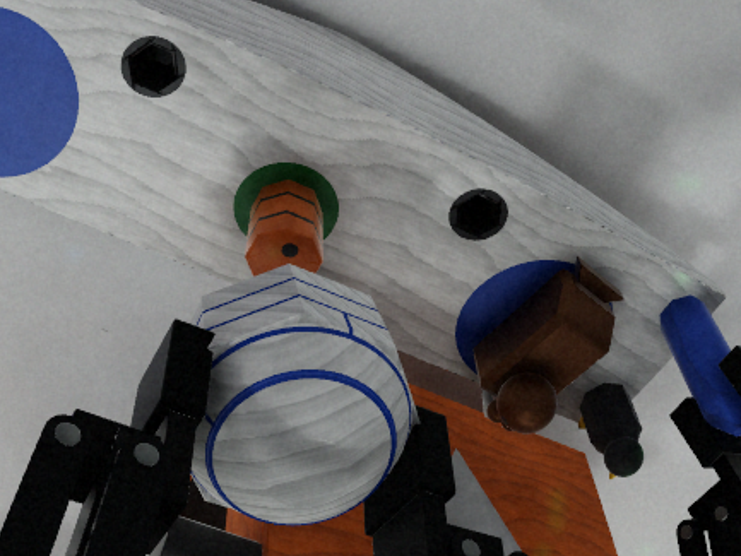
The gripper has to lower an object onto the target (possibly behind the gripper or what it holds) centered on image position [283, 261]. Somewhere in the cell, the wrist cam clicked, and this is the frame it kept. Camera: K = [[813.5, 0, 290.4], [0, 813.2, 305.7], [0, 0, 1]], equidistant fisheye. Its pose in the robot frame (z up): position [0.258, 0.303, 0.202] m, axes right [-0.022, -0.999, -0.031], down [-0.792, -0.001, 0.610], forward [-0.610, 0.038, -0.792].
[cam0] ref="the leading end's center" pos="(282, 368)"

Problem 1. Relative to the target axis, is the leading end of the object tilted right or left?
Left
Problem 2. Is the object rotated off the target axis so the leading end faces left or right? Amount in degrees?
Left, 8°
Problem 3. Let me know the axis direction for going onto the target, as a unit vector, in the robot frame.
[0.00, 0.00, -1.00]
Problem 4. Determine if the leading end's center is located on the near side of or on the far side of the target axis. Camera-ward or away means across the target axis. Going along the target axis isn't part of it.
Far side
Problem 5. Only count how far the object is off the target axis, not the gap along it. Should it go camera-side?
Yes.
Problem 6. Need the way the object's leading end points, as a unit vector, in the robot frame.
[-0.20, 0.16, -0.97]
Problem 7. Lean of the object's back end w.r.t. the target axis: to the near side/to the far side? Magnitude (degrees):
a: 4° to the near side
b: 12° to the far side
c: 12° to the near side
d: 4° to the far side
c
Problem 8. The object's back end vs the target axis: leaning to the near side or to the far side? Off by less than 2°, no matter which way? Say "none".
Near side
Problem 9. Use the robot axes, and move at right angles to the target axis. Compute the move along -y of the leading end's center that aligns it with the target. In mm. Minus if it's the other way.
-1.0
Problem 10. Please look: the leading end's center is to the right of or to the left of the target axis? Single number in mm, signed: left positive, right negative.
-1.2
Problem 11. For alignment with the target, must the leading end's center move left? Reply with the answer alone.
Yes
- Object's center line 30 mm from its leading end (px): (306, 470)
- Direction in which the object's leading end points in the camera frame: [-0.12, -0.44, 0.89]
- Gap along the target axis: 29.9 mm
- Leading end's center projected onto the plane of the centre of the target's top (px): (288, 272)
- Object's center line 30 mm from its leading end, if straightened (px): (275, 500)
